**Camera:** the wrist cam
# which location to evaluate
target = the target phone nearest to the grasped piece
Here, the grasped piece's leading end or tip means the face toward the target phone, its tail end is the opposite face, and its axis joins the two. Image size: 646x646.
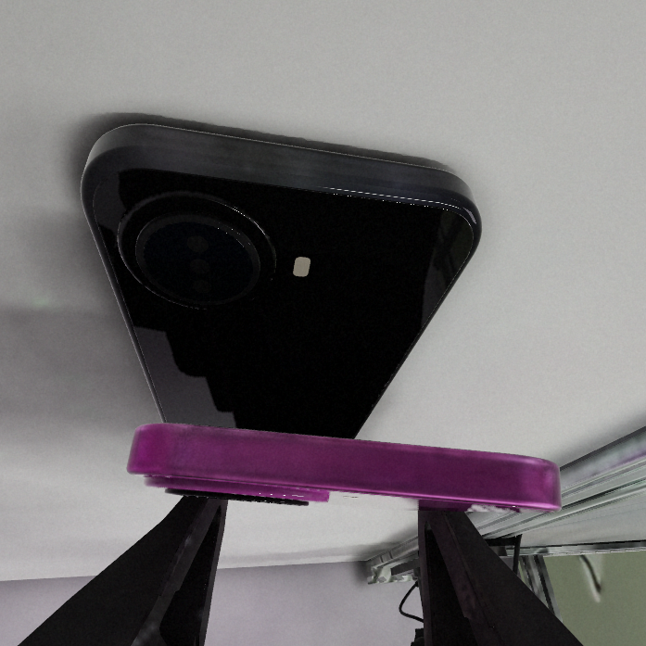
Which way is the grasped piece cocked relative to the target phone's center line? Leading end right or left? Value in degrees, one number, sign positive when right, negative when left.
8

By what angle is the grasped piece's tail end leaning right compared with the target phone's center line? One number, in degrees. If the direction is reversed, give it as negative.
-8

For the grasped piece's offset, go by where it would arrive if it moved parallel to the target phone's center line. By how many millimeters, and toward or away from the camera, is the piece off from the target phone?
12.7 mm away from the camera.

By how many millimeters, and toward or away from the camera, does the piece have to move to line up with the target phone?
12.7 mm toward the camera.

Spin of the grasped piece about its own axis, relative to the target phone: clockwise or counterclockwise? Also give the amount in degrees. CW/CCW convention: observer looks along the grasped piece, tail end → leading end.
8° counterclockwise

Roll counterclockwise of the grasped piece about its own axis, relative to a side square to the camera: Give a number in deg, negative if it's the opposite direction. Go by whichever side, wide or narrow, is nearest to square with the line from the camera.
-3

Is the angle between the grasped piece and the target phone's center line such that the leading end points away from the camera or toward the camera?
Toward
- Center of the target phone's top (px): [272, 398]
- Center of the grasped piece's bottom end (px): [329, 476]
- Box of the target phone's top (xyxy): [52, 142, 511, 473]
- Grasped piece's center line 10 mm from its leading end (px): [326, 508]
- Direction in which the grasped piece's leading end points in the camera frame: [0.08, -0.96, 0.26]
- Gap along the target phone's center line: 22.1 mm
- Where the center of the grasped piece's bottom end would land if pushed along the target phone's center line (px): [324, 413]
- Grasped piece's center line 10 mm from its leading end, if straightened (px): [331, 507]
